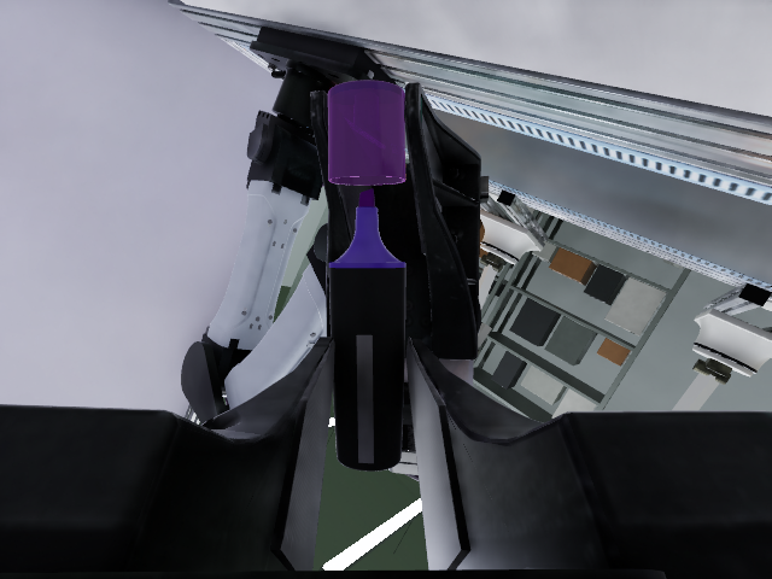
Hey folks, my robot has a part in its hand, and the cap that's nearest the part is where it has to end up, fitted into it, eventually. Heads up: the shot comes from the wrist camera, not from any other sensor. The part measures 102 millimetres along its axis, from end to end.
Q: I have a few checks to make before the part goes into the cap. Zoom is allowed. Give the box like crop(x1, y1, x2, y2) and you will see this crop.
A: crop(270, 140, 420, 290)
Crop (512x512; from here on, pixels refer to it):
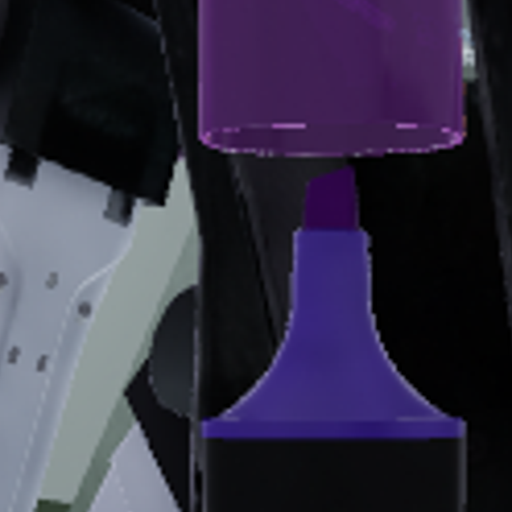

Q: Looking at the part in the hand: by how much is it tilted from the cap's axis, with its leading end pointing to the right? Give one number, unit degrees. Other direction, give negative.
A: 0

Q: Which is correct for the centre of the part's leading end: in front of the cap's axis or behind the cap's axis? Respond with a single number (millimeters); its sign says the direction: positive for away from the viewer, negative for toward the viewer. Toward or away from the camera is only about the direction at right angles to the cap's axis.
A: 1.5
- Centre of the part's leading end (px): [331, 167]
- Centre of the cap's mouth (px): [331, 140]
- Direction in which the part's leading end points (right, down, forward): [0.00, -1.00, -0.09]
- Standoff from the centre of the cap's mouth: 2.4 mm
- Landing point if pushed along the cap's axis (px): [331, 143]
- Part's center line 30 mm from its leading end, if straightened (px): [334, 458]
